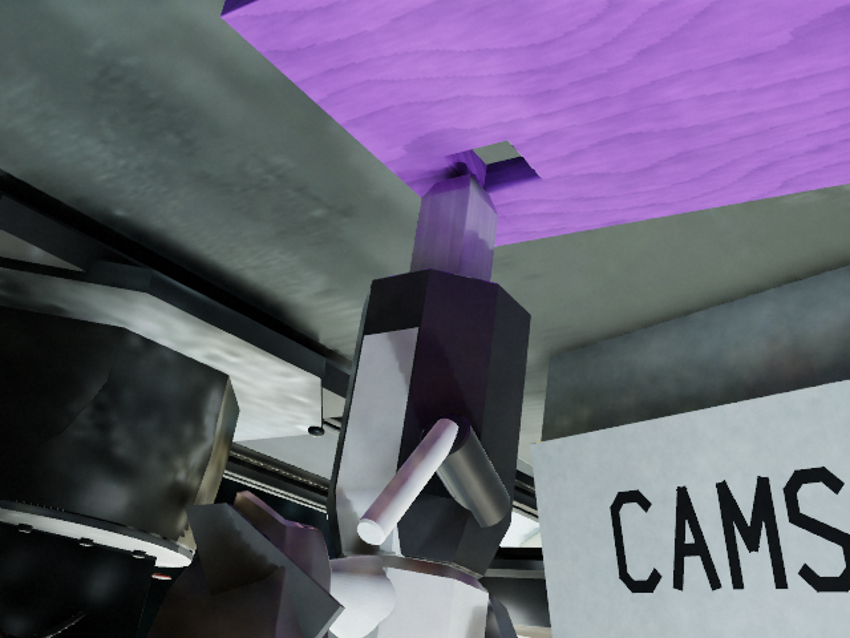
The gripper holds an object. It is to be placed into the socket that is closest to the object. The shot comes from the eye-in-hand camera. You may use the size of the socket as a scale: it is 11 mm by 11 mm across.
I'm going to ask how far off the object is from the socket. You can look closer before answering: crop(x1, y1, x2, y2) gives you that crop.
crop(330, 80, 610, 360)
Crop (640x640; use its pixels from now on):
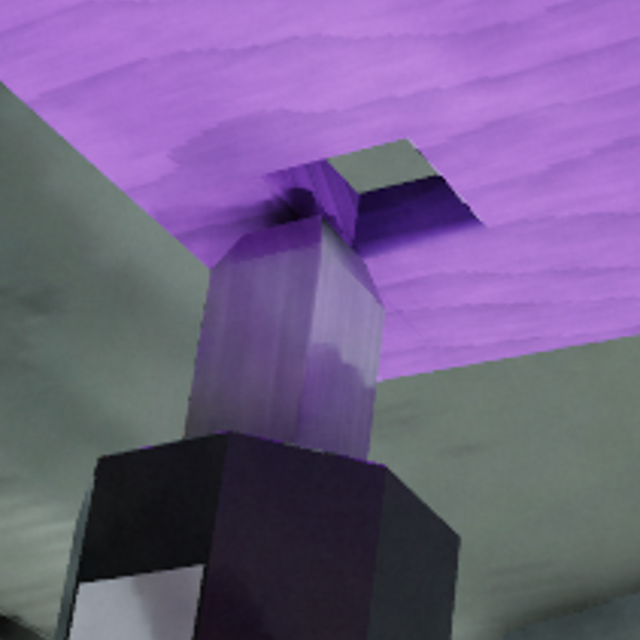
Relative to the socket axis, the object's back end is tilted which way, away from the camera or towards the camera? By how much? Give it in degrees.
2 degrees towards
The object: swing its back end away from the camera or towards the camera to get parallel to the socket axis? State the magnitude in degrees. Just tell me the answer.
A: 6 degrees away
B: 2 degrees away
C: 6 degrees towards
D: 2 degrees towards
B
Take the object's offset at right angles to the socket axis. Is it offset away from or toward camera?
Away
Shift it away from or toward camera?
Toward
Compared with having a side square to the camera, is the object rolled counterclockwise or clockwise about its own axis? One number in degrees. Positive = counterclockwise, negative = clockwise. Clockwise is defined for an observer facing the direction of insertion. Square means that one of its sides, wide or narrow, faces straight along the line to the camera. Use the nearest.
36
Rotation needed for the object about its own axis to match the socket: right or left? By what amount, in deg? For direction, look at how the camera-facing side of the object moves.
1 degree left
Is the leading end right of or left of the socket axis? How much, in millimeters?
4.9 mm left
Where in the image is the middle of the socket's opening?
(376, 203)
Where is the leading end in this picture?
(304, 247)
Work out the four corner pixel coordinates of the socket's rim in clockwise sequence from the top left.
(270, 177), (406, 143), (481, 228), (349, 256)
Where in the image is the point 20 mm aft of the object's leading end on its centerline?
(271, 476)
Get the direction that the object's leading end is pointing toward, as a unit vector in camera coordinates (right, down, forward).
[0.14, -0.89, 0.43]
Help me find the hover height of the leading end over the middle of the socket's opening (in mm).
2.5
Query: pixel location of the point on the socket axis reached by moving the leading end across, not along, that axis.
(372, 231)
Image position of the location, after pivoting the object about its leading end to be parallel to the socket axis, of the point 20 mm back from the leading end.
(267, 481)
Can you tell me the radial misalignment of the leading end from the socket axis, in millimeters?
6.1
